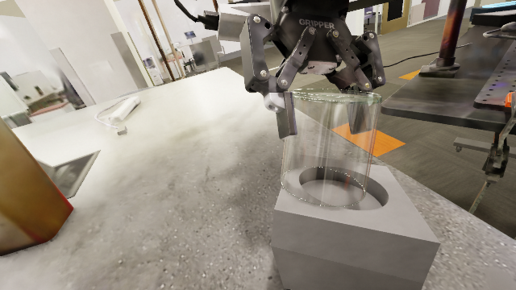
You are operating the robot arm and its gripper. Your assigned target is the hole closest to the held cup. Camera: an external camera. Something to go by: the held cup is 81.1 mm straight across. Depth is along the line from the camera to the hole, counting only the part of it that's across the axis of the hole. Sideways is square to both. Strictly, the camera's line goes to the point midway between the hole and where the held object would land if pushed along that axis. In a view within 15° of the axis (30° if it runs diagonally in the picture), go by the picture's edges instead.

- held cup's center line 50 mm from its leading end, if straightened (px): (329, 136)
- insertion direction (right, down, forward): [-0.05, 0.94, 0.34]
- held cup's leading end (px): (320, 184)
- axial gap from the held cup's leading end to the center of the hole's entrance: 0.7 mm
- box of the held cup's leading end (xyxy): [280, 167, 365, 208]
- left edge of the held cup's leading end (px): (281, 176)
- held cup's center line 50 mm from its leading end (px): (327, 136)
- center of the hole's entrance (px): (341, 184)
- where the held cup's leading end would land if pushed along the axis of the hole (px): (320, 184)
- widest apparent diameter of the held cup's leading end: 86 px
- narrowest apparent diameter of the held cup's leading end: 38 px

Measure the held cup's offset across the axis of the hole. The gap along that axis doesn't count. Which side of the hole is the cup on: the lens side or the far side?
the lens side

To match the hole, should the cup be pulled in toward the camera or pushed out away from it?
Pushed out
